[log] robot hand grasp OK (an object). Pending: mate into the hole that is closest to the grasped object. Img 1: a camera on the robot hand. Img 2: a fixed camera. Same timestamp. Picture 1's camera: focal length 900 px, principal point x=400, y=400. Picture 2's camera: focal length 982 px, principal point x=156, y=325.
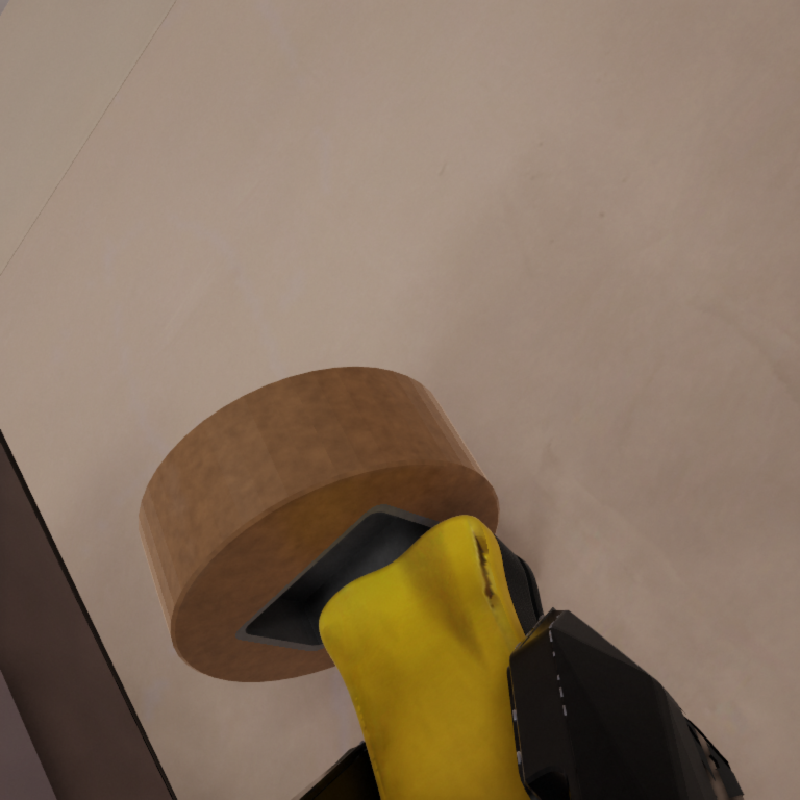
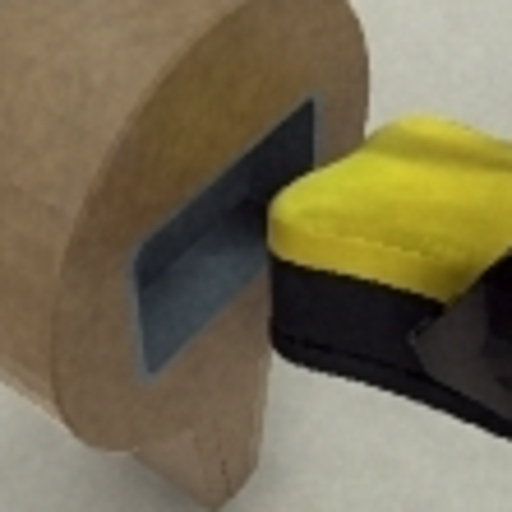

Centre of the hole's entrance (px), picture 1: x=346, y=582
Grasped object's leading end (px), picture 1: x=416, y=576
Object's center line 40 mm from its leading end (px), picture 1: x=492, y=767
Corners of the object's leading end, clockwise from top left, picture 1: x=317, y=597, x=456, y=503, x=510, y=556, x=381, y=640
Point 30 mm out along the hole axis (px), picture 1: x=409, y=719
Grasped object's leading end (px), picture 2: x=327, y=224
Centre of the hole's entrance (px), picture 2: x=232, y=235
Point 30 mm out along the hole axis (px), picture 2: x=425, y=337
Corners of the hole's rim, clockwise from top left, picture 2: x=130, y=256, x=317, y=90, x=310, y=220, x=147, y=380
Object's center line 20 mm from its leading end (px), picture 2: x=454, y=266
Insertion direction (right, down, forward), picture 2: [-0.76, -0.46, 0.47]
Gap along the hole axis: 7 mm
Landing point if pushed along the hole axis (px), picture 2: x=286, y=204
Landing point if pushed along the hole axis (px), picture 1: x=401, y=546

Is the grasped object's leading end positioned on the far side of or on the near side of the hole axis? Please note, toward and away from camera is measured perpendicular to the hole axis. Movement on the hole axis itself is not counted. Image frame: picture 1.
Near side

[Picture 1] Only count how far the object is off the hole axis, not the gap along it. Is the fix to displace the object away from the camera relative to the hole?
Yes

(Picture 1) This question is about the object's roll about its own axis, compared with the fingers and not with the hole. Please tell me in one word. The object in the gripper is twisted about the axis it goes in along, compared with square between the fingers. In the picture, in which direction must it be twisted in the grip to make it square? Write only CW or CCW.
CCW

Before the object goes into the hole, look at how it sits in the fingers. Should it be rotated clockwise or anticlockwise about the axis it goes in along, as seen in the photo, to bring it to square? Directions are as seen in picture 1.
It should be rotated anticlockwise.

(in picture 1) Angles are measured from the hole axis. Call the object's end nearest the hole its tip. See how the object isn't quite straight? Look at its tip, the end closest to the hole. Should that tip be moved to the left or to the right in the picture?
Left

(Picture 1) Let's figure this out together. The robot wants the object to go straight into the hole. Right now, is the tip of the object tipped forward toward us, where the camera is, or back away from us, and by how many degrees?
Back away from us, 9.5 degrees.

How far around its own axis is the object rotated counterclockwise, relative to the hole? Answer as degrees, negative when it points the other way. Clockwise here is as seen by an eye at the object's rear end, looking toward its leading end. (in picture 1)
-10.5

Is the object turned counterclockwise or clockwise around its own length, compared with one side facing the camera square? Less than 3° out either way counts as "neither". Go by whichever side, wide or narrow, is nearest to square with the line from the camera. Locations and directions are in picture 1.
Counterclockwise

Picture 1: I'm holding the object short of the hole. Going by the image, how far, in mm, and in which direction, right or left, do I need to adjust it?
13 mm, left

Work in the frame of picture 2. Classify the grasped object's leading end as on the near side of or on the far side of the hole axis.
Far side
